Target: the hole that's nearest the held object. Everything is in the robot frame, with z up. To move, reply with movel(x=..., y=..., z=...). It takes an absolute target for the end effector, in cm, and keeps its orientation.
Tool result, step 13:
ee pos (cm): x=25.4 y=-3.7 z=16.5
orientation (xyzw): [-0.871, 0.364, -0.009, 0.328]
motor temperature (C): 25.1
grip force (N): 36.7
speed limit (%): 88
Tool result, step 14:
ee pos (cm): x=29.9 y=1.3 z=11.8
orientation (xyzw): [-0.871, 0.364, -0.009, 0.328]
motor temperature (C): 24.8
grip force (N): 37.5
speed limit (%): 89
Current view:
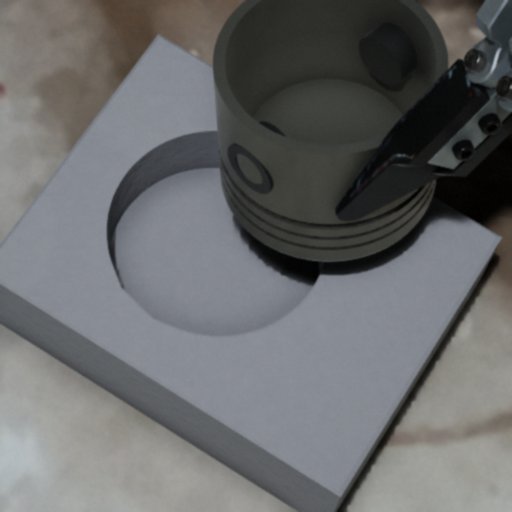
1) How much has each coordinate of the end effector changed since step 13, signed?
x=4.5 y=5.0 z=-4.7

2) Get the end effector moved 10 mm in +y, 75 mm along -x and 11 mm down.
movel(x=22.4, y=2.3, z=10.7)

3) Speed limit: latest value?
89%
